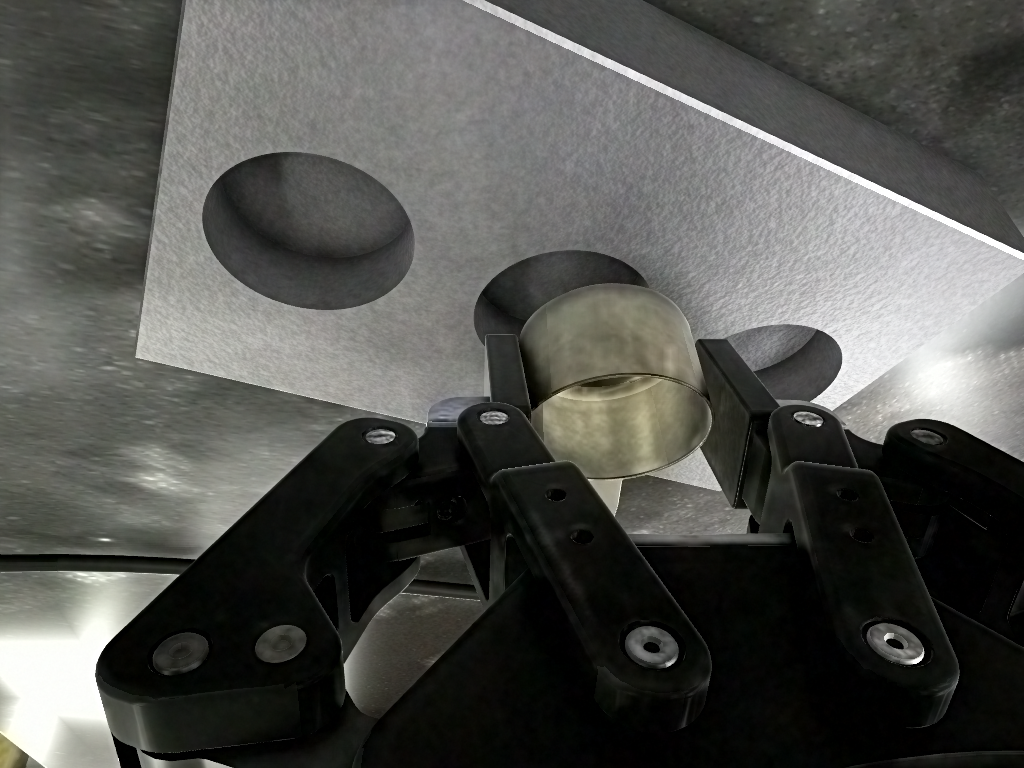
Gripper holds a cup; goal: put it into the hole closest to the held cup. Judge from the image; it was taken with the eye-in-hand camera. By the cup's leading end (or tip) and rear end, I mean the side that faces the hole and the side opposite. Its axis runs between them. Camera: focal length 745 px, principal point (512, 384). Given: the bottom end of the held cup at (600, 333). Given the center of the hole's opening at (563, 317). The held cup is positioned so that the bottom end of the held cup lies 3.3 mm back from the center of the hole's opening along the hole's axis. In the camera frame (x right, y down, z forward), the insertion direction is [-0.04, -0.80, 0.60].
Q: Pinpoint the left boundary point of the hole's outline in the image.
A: (475, 329)

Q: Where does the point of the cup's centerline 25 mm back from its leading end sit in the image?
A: (614, 423)

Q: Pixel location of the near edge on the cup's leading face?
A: (595, 279)

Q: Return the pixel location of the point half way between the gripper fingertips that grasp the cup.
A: (602, 373)

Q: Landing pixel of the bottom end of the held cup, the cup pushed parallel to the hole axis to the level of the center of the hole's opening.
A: (599, 323)

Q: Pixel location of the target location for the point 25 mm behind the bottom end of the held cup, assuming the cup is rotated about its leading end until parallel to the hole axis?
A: (614, 422)

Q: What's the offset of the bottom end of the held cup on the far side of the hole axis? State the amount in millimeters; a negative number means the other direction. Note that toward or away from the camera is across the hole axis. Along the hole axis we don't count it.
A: +3.8

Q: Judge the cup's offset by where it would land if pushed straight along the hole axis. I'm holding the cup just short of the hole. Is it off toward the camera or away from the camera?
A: It's off away from the camera.

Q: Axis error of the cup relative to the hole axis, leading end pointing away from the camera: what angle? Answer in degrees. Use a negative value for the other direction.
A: -1

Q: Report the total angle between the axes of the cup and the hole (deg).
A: 1°
